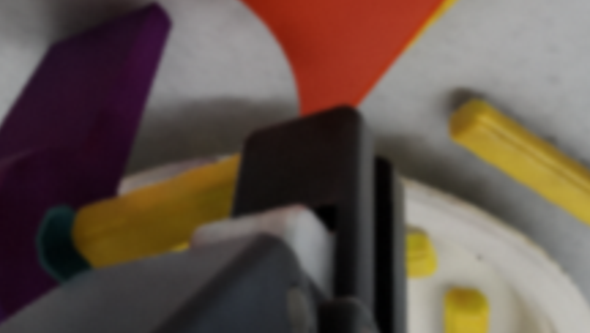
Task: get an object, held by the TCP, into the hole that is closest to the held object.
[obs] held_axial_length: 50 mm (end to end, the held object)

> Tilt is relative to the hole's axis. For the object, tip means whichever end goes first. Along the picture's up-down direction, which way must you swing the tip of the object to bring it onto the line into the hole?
Upward

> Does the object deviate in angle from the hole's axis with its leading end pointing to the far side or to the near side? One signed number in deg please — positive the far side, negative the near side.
-8

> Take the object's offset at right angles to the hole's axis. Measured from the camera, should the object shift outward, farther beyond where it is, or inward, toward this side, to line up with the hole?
Inward

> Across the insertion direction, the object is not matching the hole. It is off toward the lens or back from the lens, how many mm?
Back from the lens, 3.5 mm.

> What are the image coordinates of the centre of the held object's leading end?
[86, 241]

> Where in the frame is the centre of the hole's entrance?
[69, 247]

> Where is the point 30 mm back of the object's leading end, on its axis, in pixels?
[223, 196]

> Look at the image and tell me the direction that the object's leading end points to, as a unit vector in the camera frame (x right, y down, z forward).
[-0.88, 0.36, 0.31]

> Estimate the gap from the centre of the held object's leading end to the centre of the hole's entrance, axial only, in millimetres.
1.5 mm

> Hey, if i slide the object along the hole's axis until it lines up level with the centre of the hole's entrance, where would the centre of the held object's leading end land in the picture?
[81, 242]

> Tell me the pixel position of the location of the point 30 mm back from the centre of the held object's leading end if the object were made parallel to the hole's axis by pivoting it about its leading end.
[214, 210]
